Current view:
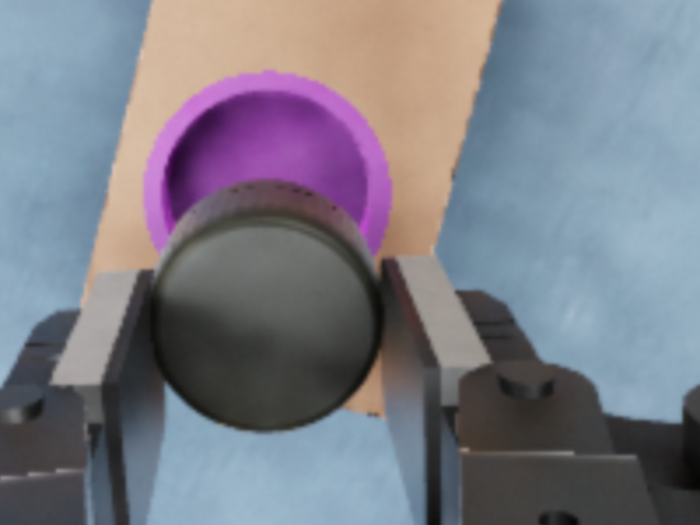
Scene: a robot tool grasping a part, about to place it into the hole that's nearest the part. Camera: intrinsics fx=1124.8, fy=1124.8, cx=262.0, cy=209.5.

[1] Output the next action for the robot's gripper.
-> Swing the part's rear end 8° toward the top of the picture, pivoting on its leading end. Shift the part 10 mm toward the top of the picture. Then push it straight in.
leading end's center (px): (266, 283)
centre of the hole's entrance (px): (267, 196)
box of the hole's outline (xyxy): [161, 90, 373, 300]
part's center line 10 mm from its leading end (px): (265, 308)
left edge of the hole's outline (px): (161, 196)
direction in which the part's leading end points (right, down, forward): [0.02, -0.25, 0.97]

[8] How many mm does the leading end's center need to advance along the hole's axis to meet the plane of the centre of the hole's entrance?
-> Can't tell exactly from nearly end-on: probably 4 to 22 mm. A side view would settle it.
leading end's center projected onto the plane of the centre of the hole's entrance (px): (267, 264)
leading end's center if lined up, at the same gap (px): (266, 208)
